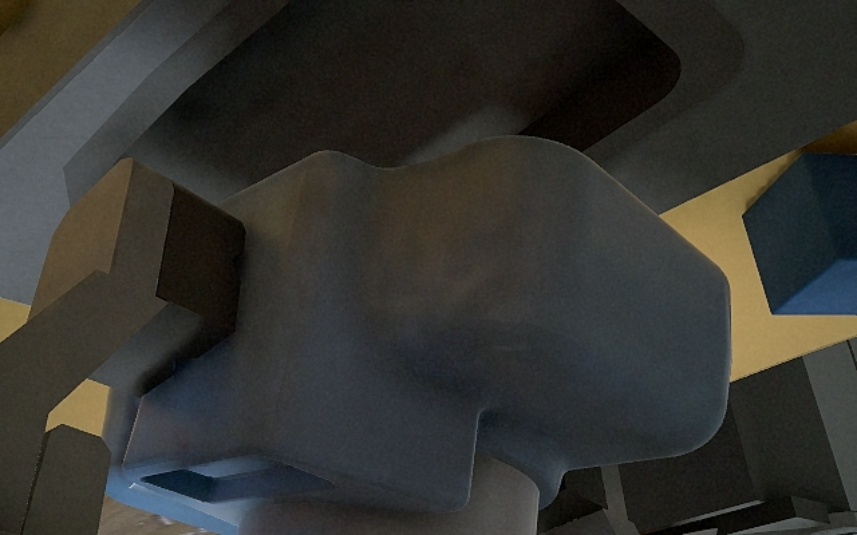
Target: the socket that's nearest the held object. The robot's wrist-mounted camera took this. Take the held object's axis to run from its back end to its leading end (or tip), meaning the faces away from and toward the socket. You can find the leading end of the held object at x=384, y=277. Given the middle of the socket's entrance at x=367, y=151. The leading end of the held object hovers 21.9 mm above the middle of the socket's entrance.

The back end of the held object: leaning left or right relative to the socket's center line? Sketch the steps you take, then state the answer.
Leading end at x=384, y=277
30 mm back along its center line: x=346, y=488
If it were straight, that would be at x=405, y=490
The difference has a component of 58.5 px left
At about 8.06 px/mm, that's 58.5 / 8.06 = 7.3 mm
Its back end leans asin(7.3 / 30) = 14° that way, so its leading end points right
Answer: Left

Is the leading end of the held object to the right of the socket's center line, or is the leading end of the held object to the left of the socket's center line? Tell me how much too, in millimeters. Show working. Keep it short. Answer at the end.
Leading end at x=384, y=277, socket at x=367, y=151
Gap along the axis ≈ 21.9 mm
Pushed straight in, it lands at x=371, y=148
Its miss has a component of 5.0 px right
Scale that way ≈ 6.66 px/mm
Offset = 5.0 / 6.66 = 0.8 mm
Answer: Right, 0.8 mm

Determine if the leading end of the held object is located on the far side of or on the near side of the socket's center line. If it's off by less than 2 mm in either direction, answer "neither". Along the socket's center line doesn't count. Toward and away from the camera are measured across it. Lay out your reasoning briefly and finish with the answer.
Leading end at x=384, y=277, socket at x=367, y=151
Gap along the axis ≈ 21.9 mm
Pushed straight in, it lands at x=371, y=148
Its miss has a component of 1.7 px to the near side
Scale that way ≈ 3.84 px/mm
Offset = 1.7 / 3.84 = 0.4 mm
Answer: neither

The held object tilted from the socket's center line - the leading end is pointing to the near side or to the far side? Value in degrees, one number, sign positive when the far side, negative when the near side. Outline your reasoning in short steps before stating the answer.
If it were straight, the held object would be seen about 63° from end-on
It's seen about 63° from end-on
Its back end leans 63 - 63 = 0°
Answer: 0

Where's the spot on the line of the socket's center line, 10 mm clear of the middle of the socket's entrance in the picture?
x=372, y=207

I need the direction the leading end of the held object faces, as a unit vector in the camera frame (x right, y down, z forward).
[0.14, -0.87, 0.47]

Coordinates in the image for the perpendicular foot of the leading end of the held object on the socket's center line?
x=379, y=279
